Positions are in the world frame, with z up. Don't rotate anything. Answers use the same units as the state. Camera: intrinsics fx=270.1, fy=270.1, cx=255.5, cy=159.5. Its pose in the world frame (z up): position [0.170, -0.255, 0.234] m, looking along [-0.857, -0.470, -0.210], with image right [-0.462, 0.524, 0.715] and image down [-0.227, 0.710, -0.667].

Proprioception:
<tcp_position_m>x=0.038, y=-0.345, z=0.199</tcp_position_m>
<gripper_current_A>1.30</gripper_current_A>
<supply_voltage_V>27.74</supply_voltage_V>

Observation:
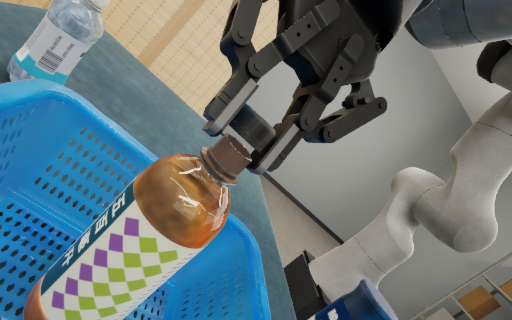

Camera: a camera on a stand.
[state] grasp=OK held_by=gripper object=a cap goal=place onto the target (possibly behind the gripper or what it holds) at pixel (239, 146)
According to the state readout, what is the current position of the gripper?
x=0.038, y=-0.345, z=0.199
